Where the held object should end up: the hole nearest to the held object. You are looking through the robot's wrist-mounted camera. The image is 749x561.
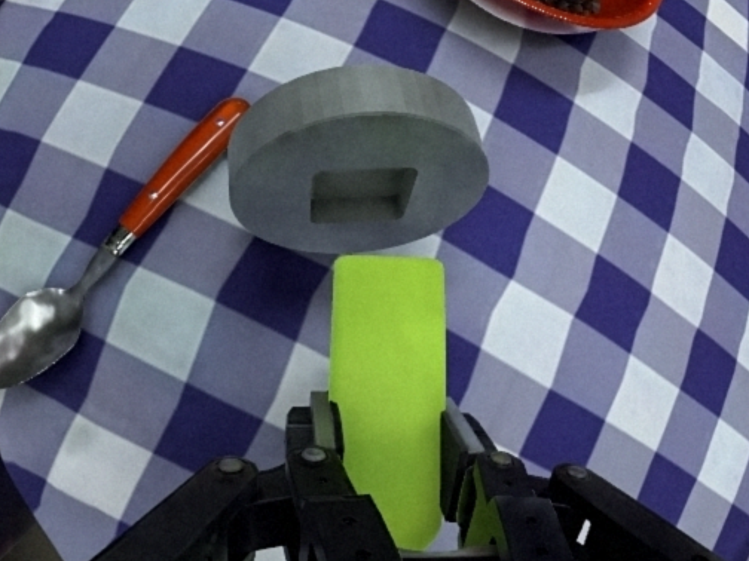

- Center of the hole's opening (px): (361, 197)
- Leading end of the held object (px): (386, 274)
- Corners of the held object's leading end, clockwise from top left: (335, 252), (443, 256), (429, 293), (337, 290)
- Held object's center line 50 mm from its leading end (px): (383, 427)
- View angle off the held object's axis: 67 degrees
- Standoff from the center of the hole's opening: 30 mm
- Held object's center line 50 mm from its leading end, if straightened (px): (405, 426)
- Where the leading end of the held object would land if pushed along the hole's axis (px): (374, 196)
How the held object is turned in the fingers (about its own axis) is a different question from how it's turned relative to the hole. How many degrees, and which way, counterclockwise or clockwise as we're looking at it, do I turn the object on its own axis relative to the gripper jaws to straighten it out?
7 degrees clockwise
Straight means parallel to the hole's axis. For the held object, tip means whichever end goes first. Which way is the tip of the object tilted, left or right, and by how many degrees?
Right, 8 degrees
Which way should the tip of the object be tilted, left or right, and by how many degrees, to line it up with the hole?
Left, 8 degrees
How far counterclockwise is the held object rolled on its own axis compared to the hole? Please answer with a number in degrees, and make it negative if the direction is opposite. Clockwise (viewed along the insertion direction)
5
